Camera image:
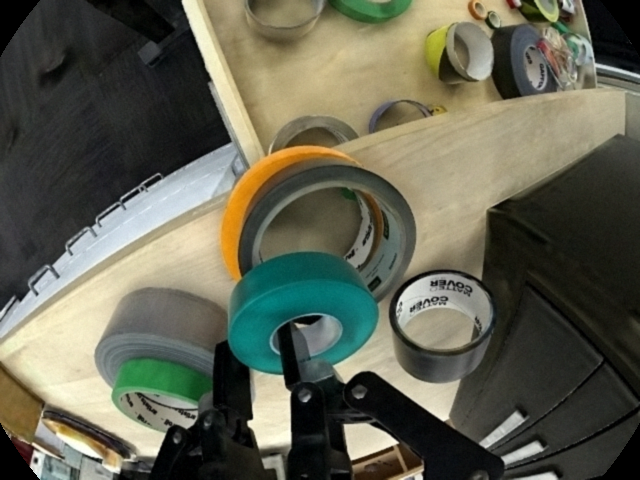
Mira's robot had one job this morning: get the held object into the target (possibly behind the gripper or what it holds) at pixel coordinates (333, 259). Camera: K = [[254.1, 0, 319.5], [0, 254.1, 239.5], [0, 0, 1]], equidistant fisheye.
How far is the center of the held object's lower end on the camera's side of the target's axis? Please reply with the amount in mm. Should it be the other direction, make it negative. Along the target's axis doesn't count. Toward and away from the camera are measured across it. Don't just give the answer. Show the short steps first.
Leading end at x=298, y=308, target at x=333, y=259
Gap along the axis ≈ 7.0 mm
Pushed straight in, it lands at x=296, y=299
Its miss has a component of 26.9 px away from the camera
Scale that way ≈ 1.49 px/mm
Offset = 26.9 / 1.49 = 18.1 mm
=> -18.1
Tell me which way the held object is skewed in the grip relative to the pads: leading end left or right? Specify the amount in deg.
0°
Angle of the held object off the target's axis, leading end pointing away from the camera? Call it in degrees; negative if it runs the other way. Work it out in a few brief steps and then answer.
If it were straight, the held object would be seen about 44° from end-on
It's seen about 48° from end-on
Its back end leans 48 - 44 = 4° away from the camera, so its leading end points toward the camera
=> -4
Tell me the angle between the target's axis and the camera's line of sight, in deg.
36°
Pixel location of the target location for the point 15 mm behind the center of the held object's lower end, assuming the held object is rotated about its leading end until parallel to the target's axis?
x=303, y=329
